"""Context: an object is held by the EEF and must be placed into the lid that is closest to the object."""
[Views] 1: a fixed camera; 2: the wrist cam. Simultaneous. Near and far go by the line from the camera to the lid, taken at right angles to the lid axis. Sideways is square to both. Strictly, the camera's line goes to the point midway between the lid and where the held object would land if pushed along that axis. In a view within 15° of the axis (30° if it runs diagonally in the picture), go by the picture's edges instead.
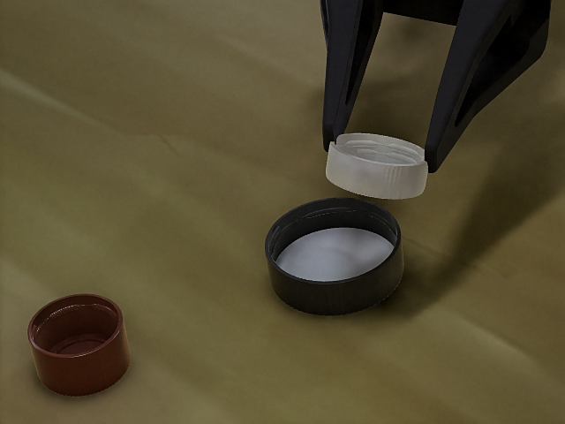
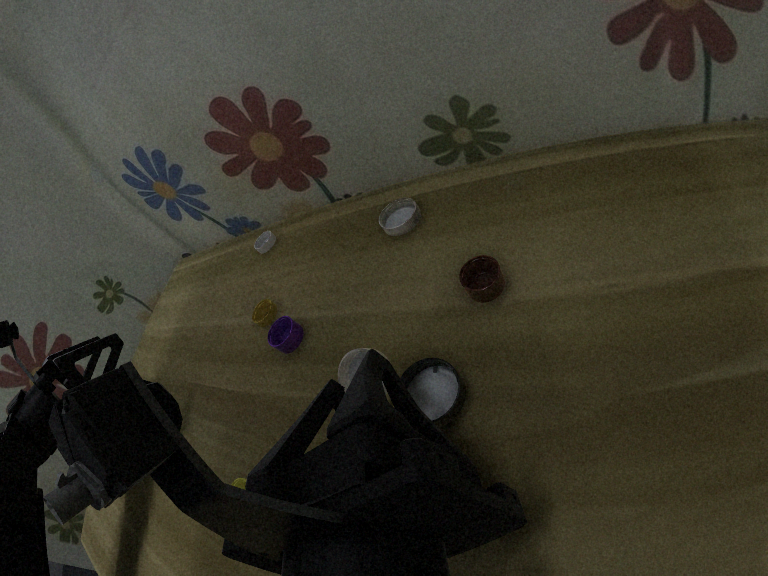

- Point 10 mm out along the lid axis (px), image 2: [420, 384]
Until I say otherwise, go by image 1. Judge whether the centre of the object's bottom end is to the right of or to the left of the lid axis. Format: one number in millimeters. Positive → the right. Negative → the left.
+14.9
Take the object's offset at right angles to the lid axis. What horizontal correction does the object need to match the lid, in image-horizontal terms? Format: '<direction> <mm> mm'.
left 14.9 mm
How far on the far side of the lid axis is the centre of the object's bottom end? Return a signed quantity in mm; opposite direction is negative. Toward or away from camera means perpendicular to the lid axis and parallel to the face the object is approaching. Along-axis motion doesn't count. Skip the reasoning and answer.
-15.4
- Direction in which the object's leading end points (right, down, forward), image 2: [0.46, 0.14, 0.88]
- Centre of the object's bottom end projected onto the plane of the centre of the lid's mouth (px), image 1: [383, 264]
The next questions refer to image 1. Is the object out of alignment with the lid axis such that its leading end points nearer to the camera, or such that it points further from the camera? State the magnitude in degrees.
Nearer, 19.5°
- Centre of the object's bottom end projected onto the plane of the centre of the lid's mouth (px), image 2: [395, 391]
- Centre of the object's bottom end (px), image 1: [374, 183]
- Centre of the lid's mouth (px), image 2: [426, 389]
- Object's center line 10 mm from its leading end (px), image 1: [379, 151]
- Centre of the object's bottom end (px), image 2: [370, 374]
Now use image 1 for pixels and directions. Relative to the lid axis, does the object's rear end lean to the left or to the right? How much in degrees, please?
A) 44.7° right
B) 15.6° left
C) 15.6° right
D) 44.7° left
C
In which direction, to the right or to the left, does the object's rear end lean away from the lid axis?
Right
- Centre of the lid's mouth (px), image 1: [332, 239]
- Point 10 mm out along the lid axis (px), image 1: [329, 214]
